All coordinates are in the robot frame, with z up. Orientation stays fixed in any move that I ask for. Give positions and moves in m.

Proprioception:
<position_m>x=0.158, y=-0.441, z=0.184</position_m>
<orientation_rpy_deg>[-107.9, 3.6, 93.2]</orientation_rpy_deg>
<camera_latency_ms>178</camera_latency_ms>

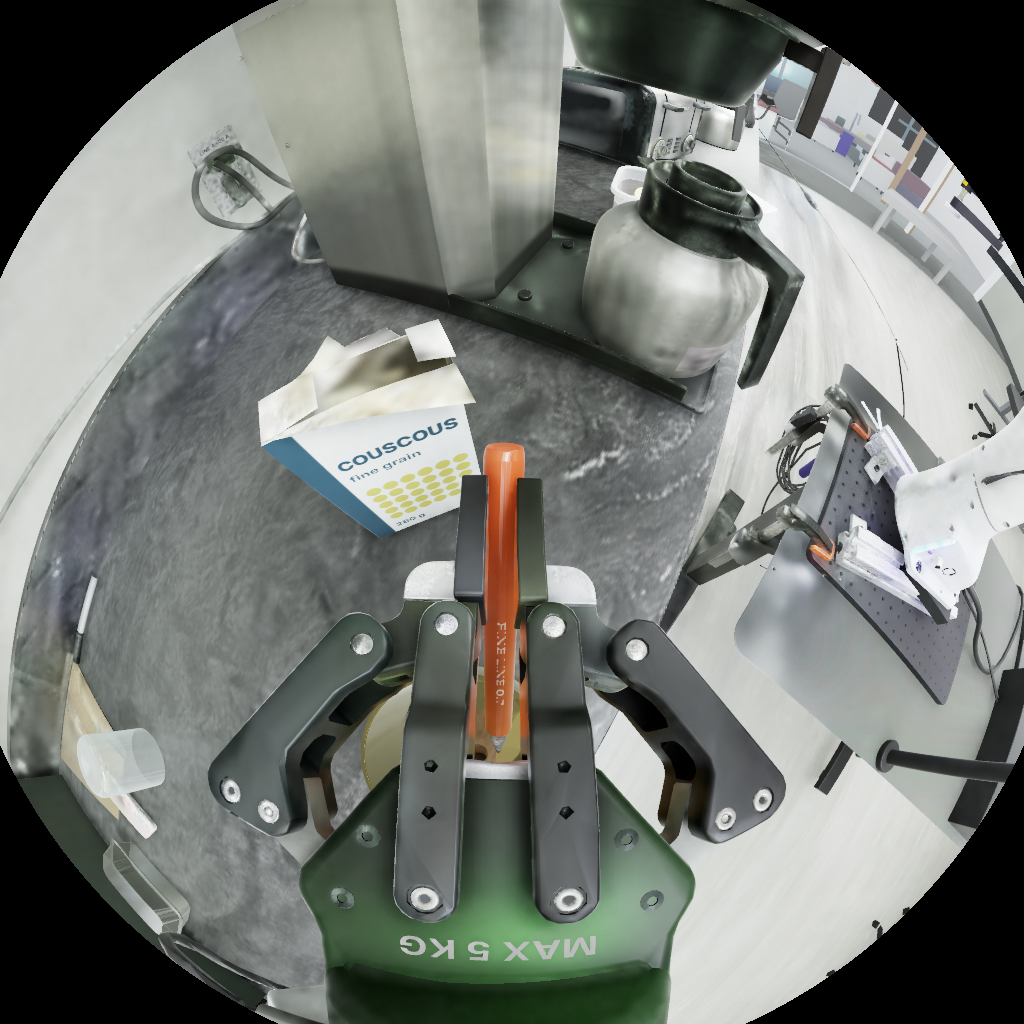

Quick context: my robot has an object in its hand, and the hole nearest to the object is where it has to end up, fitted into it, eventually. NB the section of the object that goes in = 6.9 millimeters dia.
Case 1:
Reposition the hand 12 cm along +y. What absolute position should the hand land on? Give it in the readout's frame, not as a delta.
x=0.158, y=-0.321, z=0.184
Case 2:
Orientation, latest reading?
[-107.9, 3.6, 93.2]
